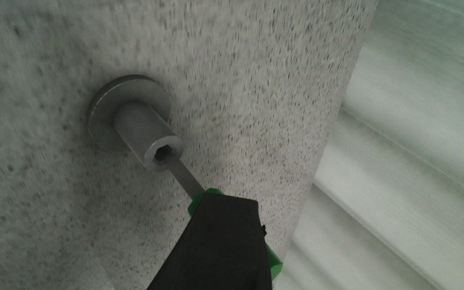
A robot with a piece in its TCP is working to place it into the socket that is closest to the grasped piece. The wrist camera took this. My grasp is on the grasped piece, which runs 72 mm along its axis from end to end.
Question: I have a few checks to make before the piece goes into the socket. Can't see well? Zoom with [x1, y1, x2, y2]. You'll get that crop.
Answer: [140, 110, 240, 210]
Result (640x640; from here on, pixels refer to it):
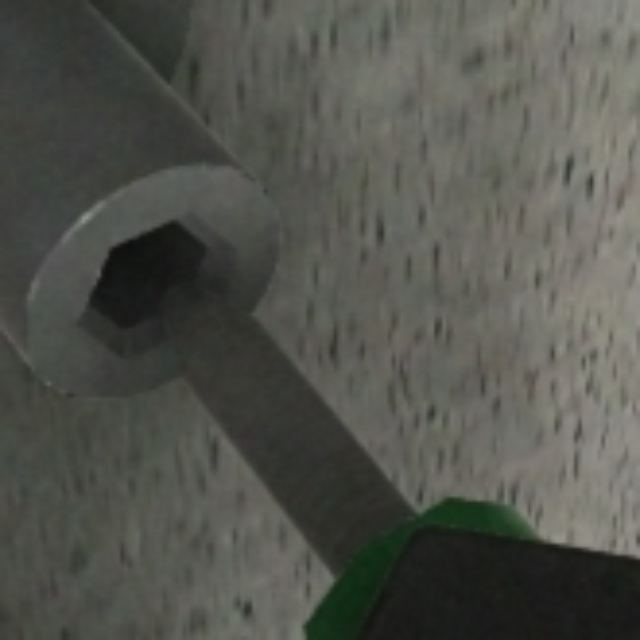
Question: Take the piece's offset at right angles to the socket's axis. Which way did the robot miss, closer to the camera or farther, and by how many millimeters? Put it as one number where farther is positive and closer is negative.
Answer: -1.6 mm
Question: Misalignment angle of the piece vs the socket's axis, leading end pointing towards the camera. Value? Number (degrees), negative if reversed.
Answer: 0.1
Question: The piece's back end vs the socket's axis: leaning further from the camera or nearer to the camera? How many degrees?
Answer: further, 0.1°
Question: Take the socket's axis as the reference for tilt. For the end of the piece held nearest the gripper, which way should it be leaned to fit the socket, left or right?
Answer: right
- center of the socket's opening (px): (158, 287)
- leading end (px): (177, 295)
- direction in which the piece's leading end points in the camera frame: [-0.59, -0.59, 0.55]
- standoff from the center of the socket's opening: 3.2 mm
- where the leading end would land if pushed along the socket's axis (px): (156, 270)
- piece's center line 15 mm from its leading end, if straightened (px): (285, 420)
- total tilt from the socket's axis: 1.9°
